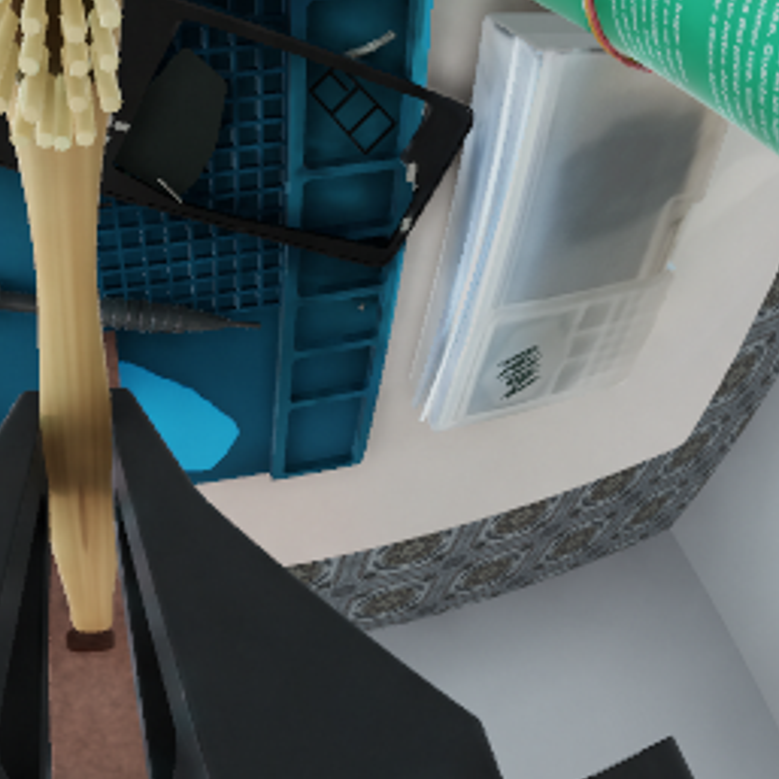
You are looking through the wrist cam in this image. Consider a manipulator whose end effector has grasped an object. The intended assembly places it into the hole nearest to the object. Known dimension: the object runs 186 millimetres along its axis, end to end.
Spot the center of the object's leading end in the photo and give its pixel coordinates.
(93, 627)
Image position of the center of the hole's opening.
(90, 639)
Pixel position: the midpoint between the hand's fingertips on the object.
(77, 417)
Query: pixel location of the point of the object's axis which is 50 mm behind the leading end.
(87, 559)
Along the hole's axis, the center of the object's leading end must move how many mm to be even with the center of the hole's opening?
10 mm
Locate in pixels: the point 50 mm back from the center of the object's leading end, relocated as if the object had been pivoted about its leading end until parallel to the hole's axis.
(88, 534)
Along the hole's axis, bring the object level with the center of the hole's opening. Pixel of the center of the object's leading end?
(93, 640)
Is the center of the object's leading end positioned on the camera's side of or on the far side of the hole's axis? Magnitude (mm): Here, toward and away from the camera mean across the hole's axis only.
0 mm
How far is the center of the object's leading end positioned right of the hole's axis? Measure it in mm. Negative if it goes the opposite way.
+1
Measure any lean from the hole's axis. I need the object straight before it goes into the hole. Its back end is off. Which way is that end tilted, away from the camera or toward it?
Toward the camera.
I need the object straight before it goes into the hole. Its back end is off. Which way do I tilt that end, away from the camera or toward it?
Away from the camera.
